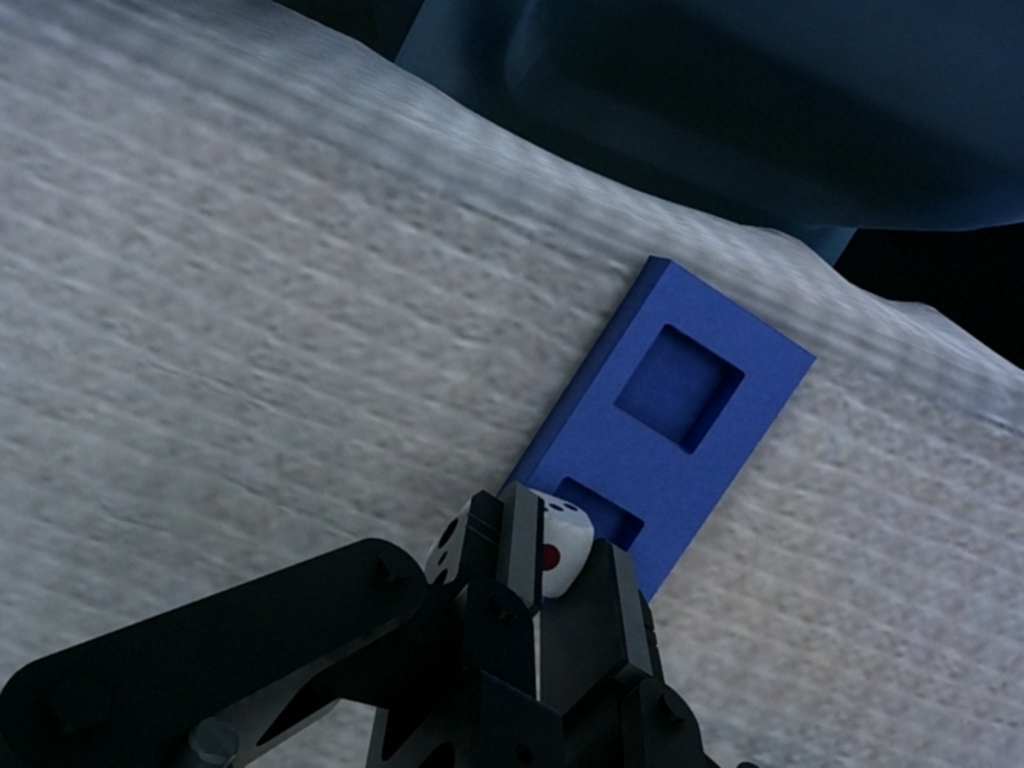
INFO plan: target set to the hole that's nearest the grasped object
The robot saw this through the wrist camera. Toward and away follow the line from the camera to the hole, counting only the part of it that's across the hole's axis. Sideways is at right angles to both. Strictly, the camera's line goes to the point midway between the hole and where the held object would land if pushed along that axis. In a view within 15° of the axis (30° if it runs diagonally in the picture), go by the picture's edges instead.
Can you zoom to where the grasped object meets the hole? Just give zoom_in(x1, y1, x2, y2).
zoom_in(330, 388, 710, 768)
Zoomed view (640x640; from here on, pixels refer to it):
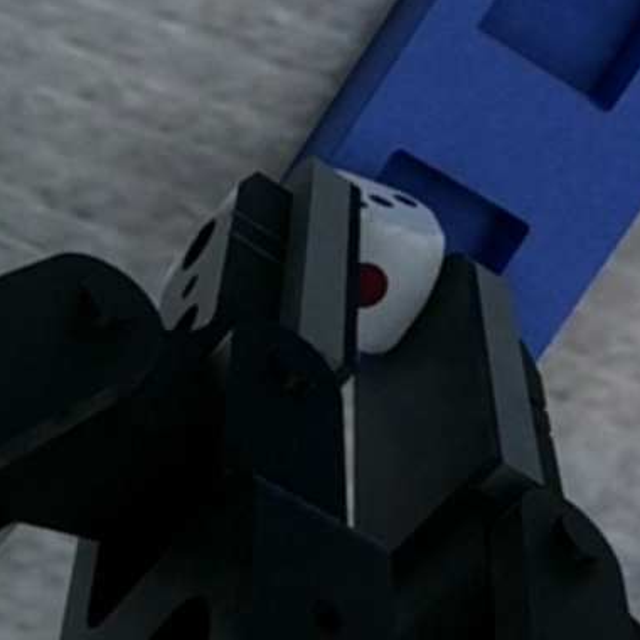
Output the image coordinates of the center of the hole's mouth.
(420, 254)
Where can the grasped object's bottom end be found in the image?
(347, 235)
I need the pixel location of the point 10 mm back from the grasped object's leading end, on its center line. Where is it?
(357, 265)
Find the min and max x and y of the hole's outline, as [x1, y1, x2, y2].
[306, 145, 533, 360]
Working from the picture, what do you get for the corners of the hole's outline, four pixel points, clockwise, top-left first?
(397, 145), (533, 226), (443, 360), (306, 283)
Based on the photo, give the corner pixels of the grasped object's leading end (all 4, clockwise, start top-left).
(314, 158), (429, 200), (380, 310), (266, 270)
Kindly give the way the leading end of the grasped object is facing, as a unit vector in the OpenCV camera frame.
[-0.09, -0.20, 0.98]
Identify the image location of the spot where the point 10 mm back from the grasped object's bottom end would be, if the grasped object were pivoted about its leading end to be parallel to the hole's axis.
(358, 265)
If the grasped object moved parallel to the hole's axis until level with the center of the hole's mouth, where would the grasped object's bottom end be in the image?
(345, 227)
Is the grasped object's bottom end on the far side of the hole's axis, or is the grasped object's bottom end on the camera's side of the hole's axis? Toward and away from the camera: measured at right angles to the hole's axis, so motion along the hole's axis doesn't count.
Camera's side
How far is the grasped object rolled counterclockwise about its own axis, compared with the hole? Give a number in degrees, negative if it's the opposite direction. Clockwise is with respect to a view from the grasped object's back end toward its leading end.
10
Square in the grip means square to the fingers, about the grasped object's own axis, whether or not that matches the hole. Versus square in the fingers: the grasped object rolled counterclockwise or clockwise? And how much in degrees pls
13° counterclockwise
